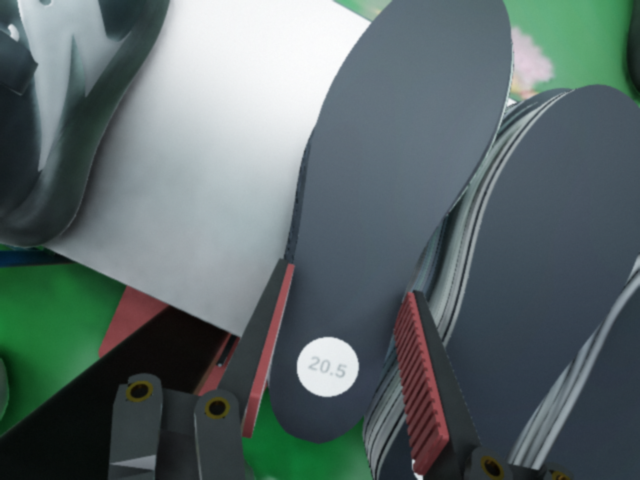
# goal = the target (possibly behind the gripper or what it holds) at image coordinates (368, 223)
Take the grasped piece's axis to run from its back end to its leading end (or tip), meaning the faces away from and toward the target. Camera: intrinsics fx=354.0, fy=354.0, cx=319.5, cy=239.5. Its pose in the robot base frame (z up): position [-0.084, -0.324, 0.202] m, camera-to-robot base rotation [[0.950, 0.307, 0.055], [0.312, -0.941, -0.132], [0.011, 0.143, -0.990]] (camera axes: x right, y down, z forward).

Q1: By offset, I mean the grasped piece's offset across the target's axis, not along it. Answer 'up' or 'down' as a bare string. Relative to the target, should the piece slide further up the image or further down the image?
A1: down
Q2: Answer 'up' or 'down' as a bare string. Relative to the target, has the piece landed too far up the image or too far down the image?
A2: up
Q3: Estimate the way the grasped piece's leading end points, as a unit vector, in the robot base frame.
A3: [0.01, -0.02, -1.00]
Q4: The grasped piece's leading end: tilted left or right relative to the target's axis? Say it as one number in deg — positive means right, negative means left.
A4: 0
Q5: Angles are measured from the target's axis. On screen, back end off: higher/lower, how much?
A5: Higher, 2°
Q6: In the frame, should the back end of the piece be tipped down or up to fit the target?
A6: down
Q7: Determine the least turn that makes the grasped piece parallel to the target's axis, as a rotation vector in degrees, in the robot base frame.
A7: [1, 1, 0]
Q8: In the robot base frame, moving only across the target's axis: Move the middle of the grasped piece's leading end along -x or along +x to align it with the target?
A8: +x
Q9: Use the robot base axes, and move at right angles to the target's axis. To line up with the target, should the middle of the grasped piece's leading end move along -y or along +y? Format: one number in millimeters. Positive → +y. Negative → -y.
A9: -2.1
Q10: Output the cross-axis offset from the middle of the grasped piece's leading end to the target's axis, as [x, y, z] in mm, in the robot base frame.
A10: [3.1, -2.1, 0.0]
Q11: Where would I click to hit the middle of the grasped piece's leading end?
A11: [364, 218]
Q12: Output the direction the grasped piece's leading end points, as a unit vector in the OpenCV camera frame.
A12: [-0.01, -0.12, 0.99]
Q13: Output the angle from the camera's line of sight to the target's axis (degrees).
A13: 10 degrees
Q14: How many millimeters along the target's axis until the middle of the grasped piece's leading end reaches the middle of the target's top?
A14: Can't tell exactly from nearly end-on: roughly 0 to 8 mm. A side view would help.
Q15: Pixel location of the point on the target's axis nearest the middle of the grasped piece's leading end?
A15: [369, 224]
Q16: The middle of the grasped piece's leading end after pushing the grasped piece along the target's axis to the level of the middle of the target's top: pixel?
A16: [363, 217]
